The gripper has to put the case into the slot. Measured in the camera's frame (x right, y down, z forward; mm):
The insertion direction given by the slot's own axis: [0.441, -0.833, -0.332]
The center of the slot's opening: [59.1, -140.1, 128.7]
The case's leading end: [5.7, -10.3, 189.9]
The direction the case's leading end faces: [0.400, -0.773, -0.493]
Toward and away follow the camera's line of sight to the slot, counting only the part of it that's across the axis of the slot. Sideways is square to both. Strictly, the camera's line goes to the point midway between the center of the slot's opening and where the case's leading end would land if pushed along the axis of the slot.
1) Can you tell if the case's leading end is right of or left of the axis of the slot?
right
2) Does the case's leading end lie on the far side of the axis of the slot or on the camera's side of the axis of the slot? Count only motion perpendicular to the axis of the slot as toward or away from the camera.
far side
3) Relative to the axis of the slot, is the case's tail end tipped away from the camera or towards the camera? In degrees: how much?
away, 10°
